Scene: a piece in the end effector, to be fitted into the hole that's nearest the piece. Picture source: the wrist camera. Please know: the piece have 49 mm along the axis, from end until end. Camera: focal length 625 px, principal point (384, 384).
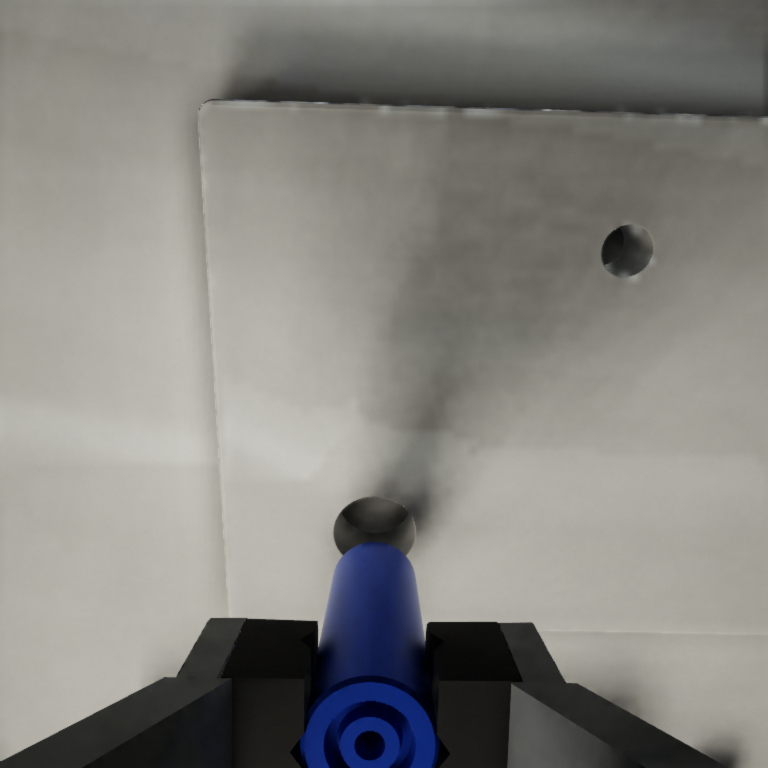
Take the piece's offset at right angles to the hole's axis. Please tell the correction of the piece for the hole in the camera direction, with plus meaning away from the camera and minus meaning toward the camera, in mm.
-4.5 mm

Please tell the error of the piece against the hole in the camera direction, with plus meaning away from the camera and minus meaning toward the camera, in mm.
+4.5 mm

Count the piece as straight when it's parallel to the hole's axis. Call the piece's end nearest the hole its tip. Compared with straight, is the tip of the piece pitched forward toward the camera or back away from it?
The tip is pitched back away from the camera.

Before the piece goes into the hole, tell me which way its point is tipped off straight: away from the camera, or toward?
Away

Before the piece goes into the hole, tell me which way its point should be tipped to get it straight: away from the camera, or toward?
Toward
